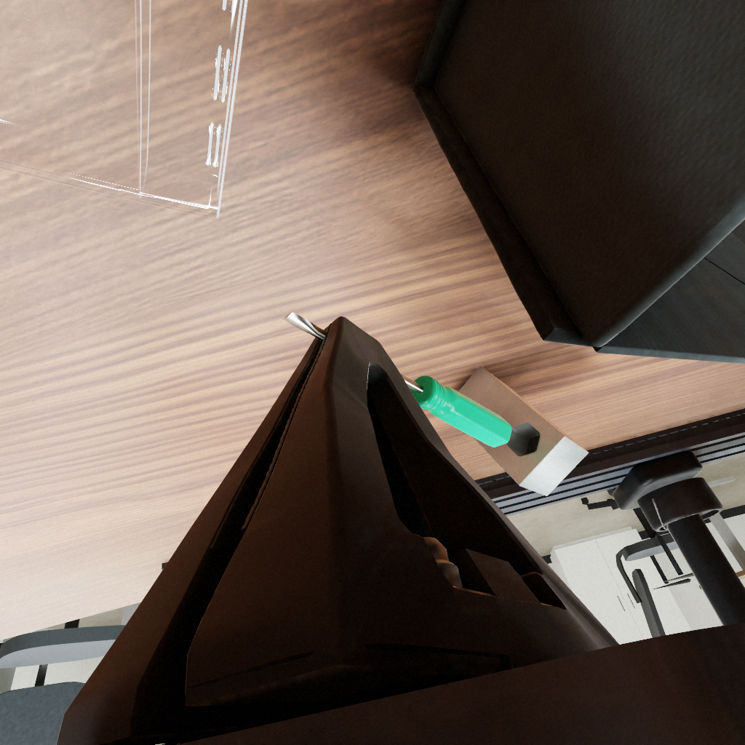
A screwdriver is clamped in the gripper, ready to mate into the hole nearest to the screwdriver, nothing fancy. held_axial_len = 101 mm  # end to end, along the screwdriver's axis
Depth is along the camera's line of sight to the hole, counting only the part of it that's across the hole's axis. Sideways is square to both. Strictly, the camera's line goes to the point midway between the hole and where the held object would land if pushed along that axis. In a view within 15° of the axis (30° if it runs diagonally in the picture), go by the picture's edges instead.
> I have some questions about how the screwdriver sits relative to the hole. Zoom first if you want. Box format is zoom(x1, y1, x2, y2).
zoom(430, 380, 560, 510)
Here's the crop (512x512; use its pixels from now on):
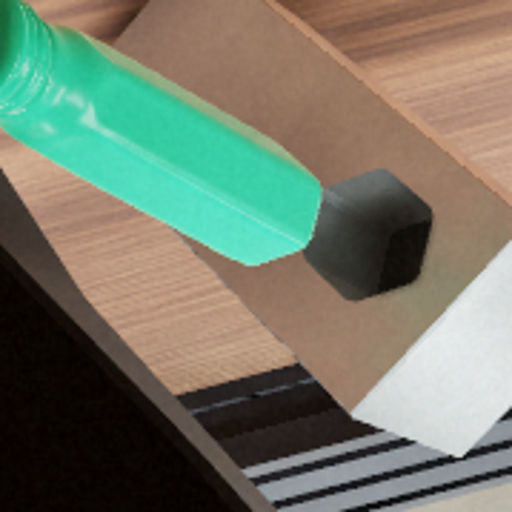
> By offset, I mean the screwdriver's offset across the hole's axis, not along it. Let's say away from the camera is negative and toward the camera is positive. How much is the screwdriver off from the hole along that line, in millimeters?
+1.7 mm
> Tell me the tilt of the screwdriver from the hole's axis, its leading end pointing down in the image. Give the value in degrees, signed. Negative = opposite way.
0
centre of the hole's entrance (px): (366, 234)
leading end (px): (276, 212)
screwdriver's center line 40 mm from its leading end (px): (47, 85)
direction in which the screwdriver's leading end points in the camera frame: [0.65, 0.35, 0.68]
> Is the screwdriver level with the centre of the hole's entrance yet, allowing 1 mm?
no
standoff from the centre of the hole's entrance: 21.4 mm
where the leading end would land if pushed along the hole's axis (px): (369, 262)
